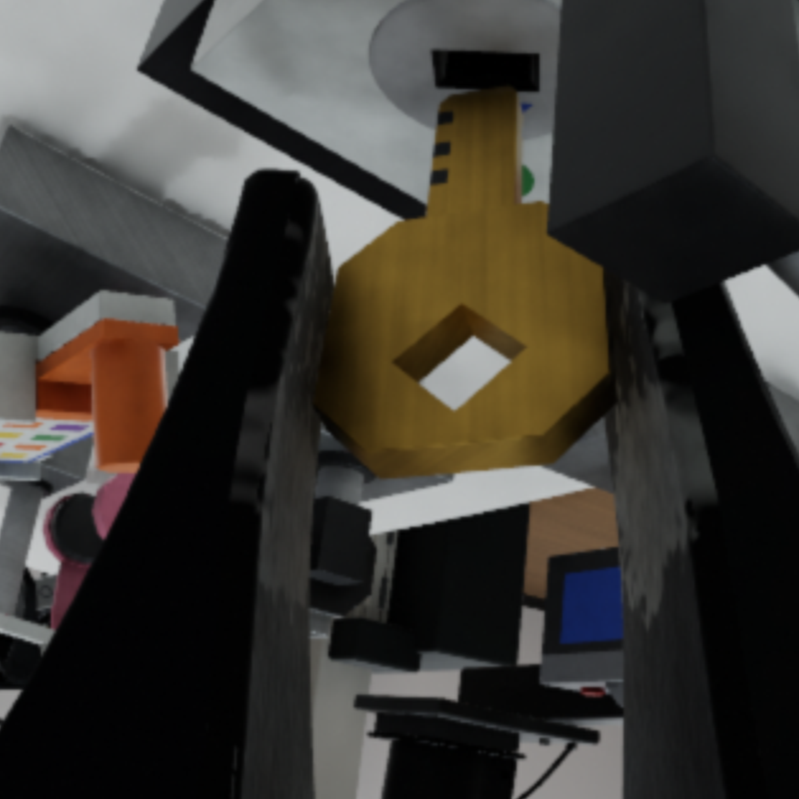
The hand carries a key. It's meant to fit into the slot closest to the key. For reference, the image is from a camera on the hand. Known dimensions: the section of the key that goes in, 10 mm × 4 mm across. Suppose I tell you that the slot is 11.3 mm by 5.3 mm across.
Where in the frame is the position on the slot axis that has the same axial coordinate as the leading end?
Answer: (484, 81)
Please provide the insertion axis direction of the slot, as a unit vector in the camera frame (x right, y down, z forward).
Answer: [0.09, -0.81, 0.58]
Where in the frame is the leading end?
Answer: (481, 95)
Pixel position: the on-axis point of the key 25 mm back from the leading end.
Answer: (473, 232)
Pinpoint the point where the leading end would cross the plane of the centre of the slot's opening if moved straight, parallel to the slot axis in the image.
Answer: (482, 85)
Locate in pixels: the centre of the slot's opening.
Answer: (486, 71)
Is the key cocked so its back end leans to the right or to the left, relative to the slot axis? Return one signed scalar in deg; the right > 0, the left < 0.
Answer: 2
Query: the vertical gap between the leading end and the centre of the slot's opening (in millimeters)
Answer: 2 mm
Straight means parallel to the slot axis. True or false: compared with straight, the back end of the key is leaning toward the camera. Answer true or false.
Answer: true
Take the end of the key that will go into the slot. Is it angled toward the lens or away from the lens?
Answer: Away from the lens
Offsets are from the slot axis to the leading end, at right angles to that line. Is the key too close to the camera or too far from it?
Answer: Too far
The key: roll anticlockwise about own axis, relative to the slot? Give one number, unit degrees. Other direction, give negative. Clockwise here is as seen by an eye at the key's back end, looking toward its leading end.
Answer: 11
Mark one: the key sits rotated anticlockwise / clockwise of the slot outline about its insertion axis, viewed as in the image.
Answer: anticlockwise
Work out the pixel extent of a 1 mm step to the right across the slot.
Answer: 8.0
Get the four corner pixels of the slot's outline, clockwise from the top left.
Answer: (436, 53), (534, 57), (534, 88), (440, 84)
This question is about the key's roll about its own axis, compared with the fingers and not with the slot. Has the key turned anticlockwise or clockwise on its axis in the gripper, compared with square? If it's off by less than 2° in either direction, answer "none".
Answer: anticlockwise
